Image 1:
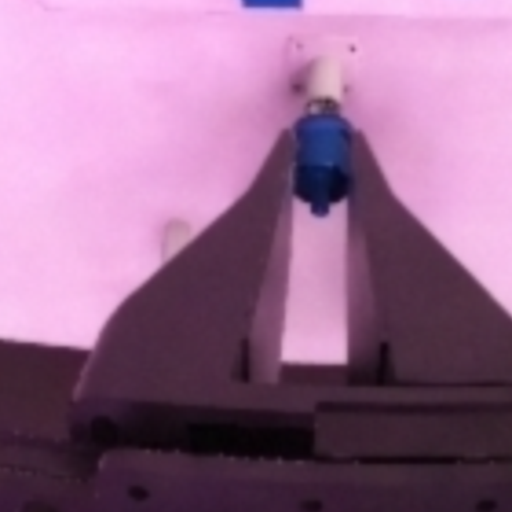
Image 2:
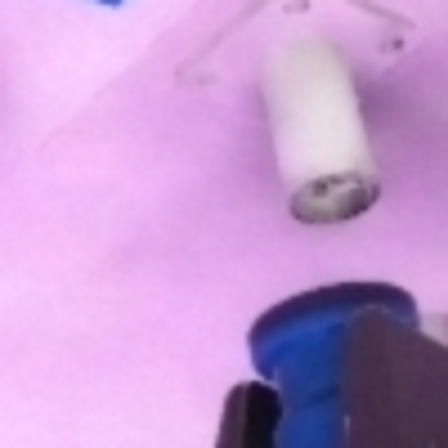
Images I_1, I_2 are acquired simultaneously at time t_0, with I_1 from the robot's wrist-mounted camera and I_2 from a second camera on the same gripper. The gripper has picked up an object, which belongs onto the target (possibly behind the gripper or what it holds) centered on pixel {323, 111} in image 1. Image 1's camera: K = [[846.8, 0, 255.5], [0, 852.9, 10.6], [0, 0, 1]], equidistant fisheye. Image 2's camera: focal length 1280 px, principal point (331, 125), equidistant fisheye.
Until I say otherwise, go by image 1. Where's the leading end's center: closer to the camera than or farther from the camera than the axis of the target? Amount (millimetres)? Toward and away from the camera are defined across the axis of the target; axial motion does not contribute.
closer, 4.0 mm

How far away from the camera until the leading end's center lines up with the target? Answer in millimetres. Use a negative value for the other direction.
+4.0
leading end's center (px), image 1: (322, 134)
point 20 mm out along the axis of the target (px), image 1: (322, 175)
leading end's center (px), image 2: (330, 317)
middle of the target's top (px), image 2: (335, 202)
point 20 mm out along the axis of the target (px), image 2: (388, 412)
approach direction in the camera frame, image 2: [-0.21, -0.83, 0.52]
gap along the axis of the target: 11.8 mm
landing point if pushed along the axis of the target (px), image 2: (301, 194)
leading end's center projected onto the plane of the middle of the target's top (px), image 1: (323, 97)

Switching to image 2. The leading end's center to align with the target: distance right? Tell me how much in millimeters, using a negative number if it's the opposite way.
+2.7

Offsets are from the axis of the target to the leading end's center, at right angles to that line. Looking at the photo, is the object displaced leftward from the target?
Yes
